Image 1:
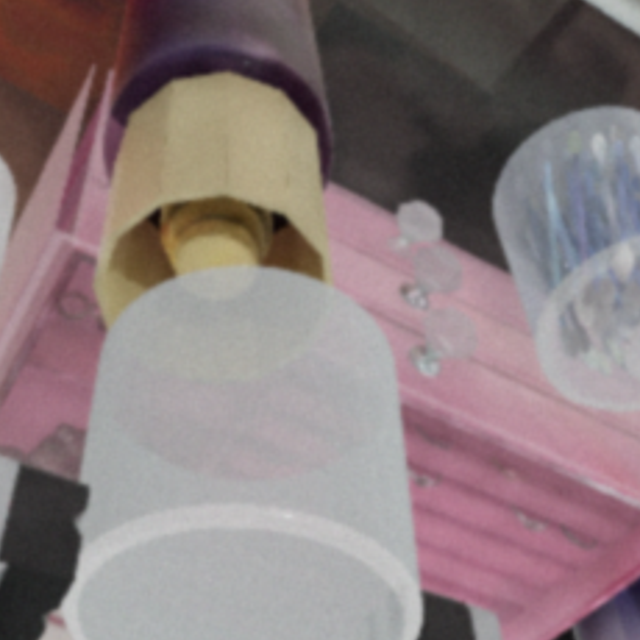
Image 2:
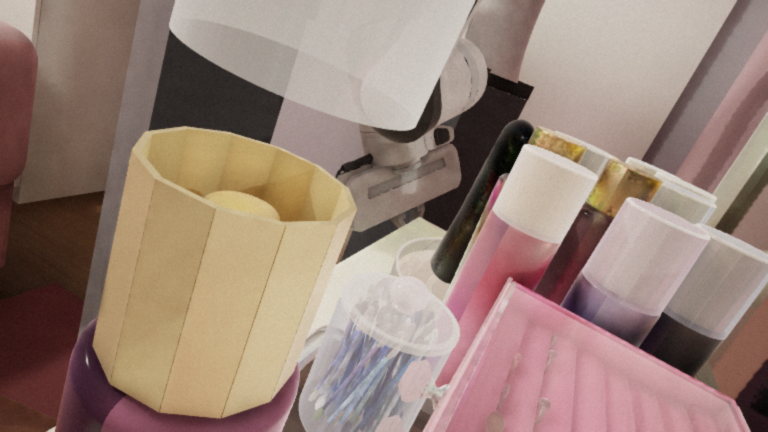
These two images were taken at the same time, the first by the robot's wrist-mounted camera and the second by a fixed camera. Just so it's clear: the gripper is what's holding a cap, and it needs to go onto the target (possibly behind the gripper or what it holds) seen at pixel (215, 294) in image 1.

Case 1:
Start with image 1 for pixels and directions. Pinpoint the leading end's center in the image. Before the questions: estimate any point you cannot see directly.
[246, 383]
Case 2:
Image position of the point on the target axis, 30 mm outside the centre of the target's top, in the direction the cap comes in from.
[211, 410]
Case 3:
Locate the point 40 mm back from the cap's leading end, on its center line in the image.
[237, 588]
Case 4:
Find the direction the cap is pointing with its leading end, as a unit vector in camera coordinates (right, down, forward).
[0.05, -0.72, 0.69]
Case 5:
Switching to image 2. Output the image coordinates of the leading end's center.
[302, 73]
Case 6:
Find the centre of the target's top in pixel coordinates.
[253, 170]
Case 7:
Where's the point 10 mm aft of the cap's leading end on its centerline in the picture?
[320, 23]
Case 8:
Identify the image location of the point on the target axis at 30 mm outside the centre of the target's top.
[299, 17]
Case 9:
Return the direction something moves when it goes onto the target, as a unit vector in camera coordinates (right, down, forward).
[-0.36, 0.87, 0.34]
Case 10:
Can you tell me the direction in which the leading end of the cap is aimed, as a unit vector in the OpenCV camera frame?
[-0.41, 0.84, 0.36]
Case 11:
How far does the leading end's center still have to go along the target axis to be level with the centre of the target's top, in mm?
20 mm
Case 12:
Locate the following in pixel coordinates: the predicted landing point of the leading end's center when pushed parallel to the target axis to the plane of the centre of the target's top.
[272, 167]
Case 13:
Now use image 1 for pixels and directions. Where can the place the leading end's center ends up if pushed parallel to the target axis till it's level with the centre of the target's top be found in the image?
[246, 308]
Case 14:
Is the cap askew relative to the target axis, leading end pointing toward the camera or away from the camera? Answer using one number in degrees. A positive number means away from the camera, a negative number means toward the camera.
-3
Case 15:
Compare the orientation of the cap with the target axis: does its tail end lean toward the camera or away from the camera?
away
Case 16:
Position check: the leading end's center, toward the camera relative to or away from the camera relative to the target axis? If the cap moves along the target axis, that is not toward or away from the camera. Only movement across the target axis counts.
away
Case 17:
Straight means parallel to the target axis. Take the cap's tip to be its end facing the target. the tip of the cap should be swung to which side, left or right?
left
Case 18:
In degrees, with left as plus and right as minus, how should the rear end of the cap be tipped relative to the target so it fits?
-2°
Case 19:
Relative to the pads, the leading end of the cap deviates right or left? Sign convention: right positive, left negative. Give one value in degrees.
0
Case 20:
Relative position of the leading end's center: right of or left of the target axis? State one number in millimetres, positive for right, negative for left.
5
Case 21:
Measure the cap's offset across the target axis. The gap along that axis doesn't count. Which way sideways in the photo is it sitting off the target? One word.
right
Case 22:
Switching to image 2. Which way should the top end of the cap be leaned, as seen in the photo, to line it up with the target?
Left
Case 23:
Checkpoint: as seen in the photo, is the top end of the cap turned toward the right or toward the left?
right
